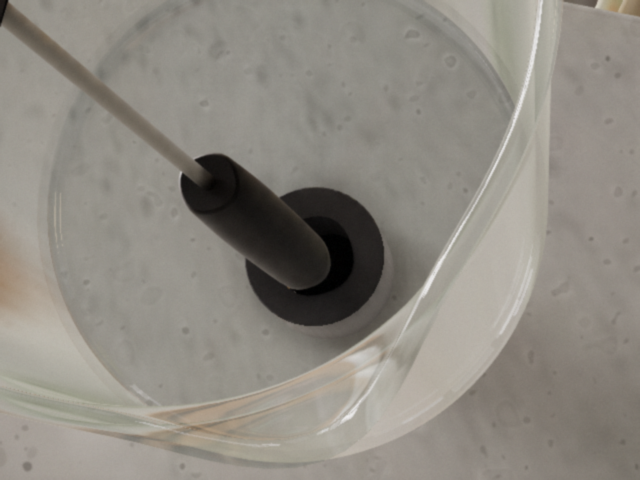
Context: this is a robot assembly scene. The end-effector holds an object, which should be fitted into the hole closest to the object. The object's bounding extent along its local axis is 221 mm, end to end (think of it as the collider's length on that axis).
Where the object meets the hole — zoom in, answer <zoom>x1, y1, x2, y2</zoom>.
<zoom>240, 210, 400, 370</zoom>
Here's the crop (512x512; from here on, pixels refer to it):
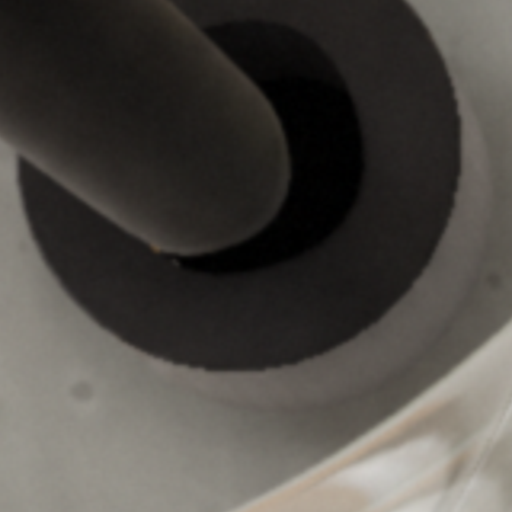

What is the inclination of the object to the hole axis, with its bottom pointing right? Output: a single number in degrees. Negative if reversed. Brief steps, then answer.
Bottom at (205, 168)
30 mm back along its center line: (99, 80)
If it were straight, that would be at (149, 105)
The difference has a component of 50.1 px left
At about 16.35 px/mm, that's 50.1 / 16.35 = 3.1 mm
Its back end leans asin(3.1 / 30) = 6° that way, so its bottom points right
=> +6

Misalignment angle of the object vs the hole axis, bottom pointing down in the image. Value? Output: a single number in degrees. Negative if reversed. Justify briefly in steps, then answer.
Bottom at (205, 168)
30 mm back along its center line: (99, 80)
If it were straight, that would be at (149, 105)
The difference has a component of 25.9 px up in the image
At about 16.31 px/mm, that's 25.9 / 16.31 = 1.6 mm
Its back end leans asin(1.6 / 30) = 3° that way, so its bottom points down in the image
=> +3

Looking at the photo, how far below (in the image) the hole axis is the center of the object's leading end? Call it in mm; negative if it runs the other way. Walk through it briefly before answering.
Bottom at (205, 168), hole at (236, 146)
Gap along the axis ≈ 3.1 mm
Pushed straight in, it lands at (210, 174)
Its miss has a component of 27.7 px down in the image
Scale that way ≈ 15.1 px/mm
Offset = 27.7 / 15.1 = 1.8 mm
=> +1.8

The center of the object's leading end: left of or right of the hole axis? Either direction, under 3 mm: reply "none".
none

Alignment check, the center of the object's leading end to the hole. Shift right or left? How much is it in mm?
1.7 mm right
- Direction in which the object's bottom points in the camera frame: [0.21, 0.19, 0.96]
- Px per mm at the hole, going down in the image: 15.1
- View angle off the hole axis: 10 degrees
